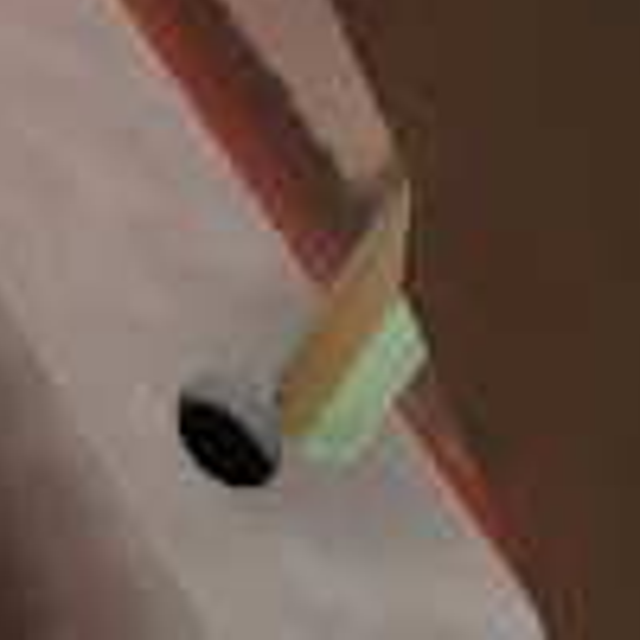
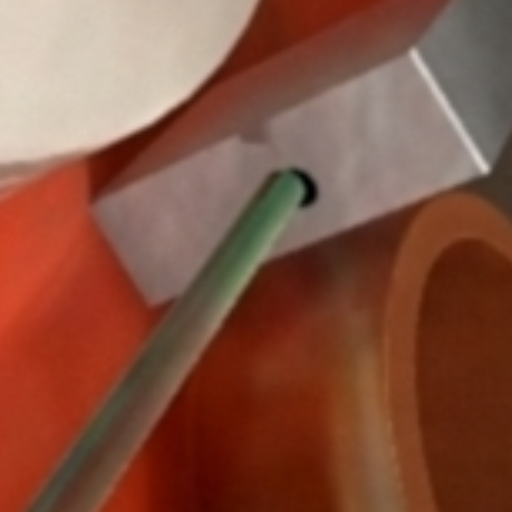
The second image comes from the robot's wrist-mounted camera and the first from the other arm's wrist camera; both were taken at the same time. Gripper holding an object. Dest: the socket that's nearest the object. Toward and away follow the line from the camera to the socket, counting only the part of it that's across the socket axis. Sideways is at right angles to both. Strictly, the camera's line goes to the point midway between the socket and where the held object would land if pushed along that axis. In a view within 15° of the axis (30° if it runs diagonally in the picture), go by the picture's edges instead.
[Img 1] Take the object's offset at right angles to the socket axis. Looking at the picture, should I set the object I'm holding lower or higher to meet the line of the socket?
higher

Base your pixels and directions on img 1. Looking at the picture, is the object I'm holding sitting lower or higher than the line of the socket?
lower

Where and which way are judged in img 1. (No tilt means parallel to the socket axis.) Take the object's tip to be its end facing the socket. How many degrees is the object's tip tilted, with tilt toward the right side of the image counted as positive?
3°

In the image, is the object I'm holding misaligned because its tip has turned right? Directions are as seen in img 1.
Yes

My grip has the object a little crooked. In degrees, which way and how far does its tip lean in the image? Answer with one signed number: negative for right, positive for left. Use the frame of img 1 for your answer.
-3°

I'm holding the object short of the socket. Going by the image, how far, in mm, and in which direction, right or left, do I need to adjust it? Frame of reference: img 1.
4.3 mm, left

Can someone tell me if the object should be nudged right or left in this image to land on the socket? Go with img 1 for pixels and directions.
It should be nudged left.
